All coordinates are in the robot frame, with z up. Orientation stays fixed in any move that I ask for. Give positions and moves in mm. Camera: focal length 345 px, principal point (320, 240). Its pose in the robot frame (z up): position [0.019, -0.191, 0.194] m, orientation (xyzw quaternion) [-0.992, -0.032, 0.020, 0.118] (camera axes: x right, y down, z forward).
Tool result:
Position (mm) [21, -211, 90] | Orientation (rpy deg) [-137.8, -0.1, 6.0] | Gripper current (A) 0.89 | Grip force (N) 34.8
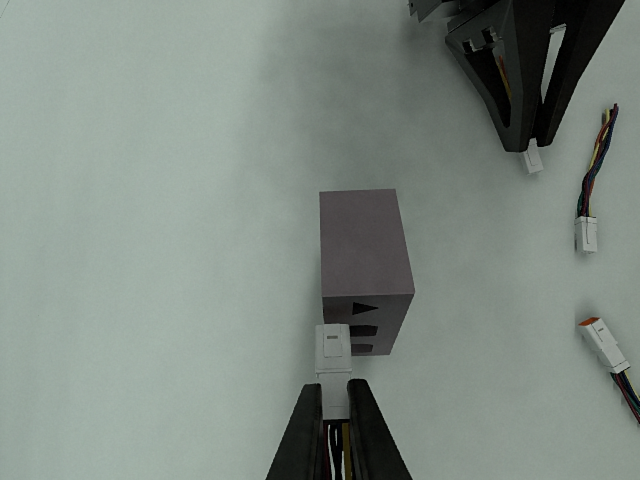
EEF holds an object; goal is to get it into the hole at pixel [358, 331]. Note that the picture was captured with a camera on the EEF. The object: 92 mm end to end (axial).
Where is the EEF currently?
[21, -211, 90]
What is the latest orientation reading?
[-137.8, -0.1, 6.0]
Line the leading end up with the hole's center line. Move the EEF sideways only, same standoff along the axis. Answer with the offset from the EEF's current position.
[10, -5, -16]
